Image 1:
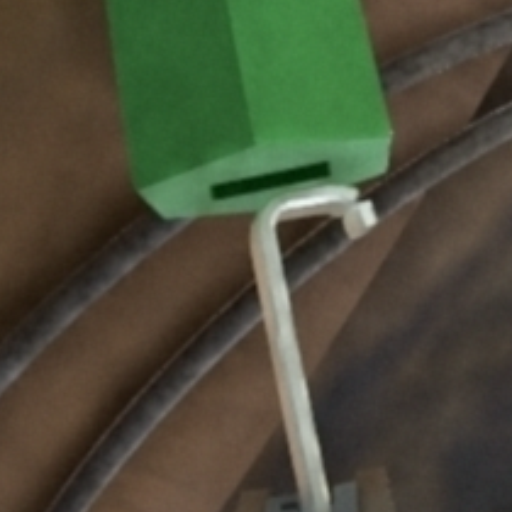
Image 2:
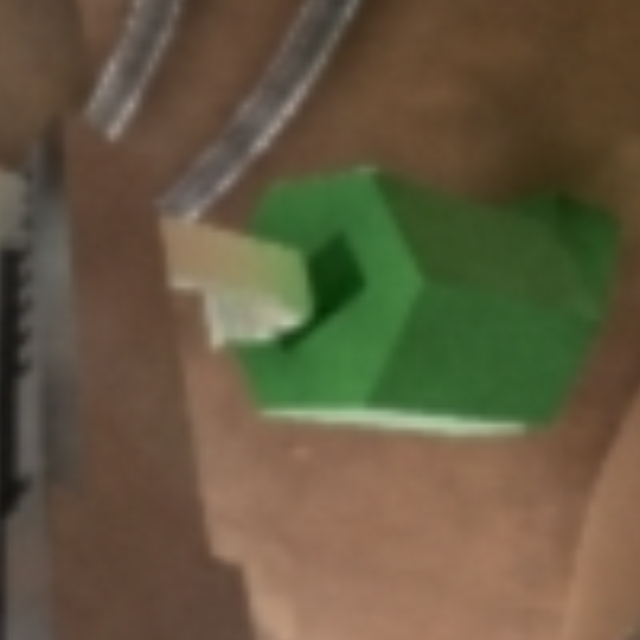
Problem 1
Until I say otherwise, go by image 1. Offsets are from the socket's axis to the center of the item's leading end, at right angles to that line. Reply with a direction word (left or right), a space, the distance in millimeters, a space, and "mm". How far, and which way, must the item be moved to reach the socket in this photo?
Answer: left 4.1 mm
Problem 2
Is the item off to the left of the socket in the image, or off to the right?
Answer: It's off to the right.
